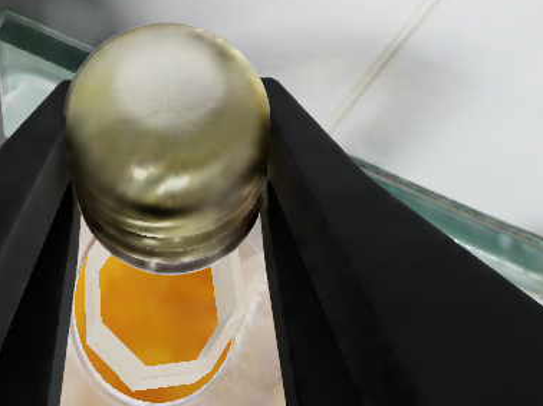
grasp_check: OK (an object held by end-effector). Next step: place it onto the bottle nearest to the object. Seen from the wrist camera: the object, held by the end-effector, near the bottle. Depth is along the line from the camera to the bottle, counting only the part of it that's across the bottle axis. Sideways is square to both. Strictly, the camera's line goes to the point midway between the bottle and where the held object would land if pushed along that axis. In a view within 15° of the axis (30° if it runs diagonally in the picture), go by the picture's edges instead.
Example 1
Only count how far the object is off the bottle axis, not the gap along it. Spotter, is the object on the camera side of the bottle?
No

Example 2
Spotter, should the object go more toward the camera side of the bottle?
Yes

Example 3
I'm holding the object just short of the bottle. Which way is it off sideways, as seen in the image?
Left.

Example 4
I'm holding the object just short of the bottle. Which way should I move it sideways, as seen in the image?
Right.

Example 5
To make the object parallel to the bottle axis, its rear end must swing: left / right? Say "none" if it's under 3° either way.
Right

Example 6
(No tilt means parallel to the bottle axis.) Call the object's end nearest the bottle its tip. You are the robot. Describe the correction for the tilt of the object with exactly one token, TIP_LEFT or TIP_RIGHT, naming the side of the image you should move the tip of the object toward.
TIP_LEFT

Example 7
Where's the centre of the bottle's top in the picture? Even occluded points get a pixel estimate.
[167, 278]

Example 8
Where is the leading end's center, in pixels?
[170, 168]

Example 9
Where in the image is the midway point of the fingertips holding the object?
[168, 109]

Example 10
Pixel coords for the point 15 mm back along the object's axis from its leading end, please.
[169, 122]

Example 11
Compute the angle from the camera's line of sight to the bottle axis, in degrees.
13°

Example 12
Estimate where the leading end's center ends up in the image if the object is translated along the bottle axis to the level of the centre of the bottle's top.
[166, 177]
